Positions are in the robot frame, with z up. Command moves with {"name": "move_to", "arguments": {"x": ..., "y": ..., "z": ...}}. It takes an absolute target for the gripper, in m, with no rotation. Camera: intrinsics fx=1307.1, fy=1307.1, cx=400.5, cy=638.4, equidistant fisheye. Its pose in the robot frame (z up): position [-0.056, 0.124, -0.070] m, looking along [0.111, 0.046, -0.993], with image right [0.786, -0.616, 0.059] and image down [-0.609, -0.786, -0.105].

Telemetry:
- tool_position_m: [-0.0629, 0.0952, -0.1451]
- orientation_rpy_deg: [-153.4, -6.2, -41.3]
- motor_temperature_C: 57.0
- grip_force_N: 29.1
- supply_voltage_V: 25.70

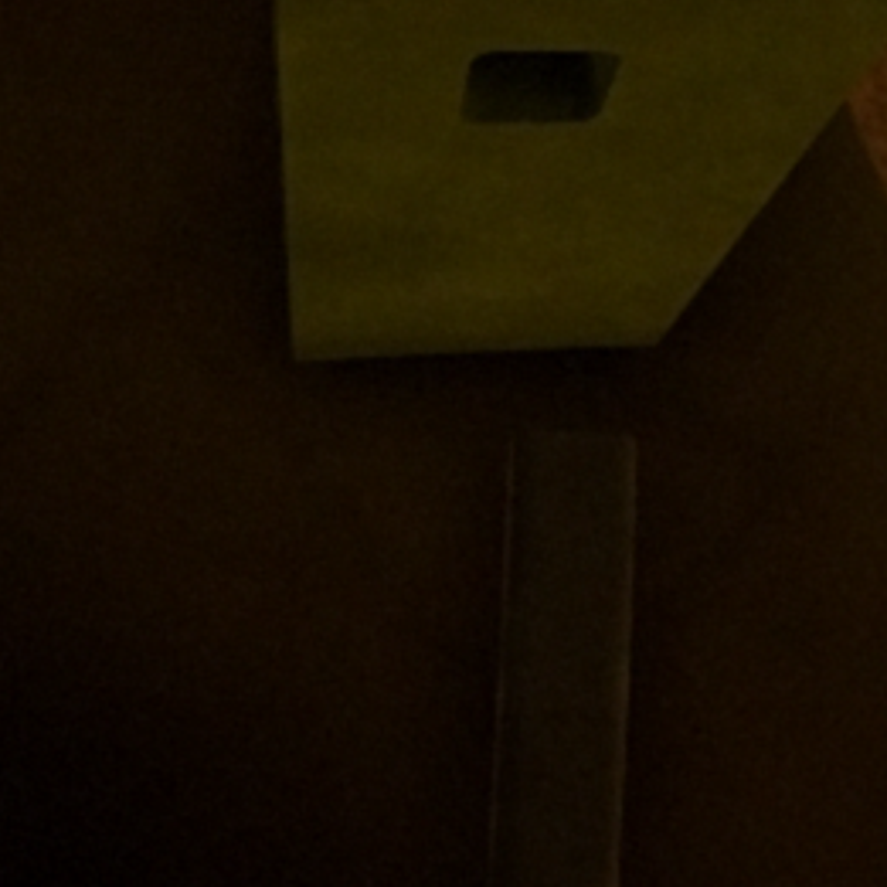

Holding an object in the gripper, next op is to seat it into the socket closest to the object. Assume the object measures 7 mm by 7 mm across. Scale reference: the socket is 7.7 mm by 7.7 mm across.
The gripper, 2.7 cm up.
{"name": "move_to", "arguments": {"x": -0.0629, "y": 0.0952, "z": -0.1181}}
